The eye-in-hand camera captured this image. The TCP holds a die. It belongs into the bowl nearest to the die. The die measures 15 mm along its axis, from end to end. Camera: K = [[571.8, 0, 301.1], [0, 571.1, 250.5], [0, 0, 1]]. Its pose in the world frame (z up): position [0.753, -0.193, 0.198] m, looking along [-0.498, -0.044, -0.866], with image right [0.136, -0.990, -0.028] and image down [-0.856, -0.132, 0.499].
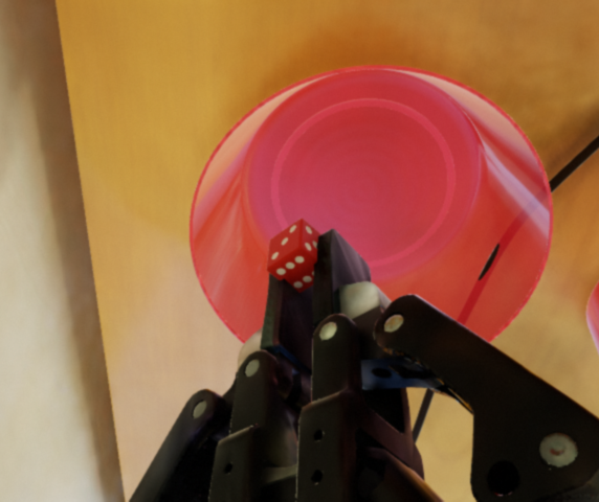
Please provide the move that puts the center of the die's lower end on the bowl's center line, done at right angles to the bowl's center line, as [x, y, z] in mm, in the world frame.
[-3.2, -22.8, 0.0]
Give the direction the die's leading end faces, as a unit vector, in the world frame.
[0.22, 0.02, -0.98]
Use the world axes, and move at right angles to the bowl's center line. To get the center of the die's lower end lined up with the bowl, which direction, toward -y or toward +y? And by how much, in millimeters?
-y, 22.8 mm
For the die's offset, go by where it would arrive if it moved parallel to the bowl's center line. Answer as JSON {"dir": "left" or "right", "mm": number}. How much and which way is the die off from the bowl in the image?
{"dir": "left", "mm": 21.7}
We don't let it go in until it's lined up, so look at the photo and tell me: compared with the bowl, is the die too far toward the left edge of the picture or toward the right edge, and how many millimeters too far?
Toward the left edge, 21.7 mm
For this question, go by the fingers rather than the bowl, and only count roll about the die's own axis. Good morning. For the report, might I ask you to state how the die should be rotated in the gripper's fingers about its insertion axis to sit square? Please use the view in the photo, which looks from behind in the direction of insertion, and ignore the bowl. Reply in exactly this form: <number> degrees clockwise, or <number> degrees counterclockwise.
4.5 degrees clockwise
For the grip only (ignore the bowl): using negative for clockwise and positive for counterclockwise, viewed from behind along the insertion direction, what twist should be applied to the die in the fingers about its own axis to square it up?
-4.5°
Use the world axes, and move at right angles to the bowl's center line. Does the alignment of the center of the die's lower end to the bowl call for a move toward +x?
no
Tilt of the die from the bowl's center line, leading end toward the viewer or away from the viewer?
toward
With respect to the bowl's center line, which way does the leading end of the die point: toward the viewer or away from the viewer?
toward
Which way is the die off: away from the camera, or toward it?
toward
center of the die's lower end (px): (300, 240)
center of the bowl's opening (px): (367, 249)
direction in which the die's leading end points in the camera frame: [0.03, -0.68, 0.74]
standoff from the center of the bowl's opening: 5.8 mm
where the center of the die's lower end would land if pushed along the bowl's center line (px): (301, 232)
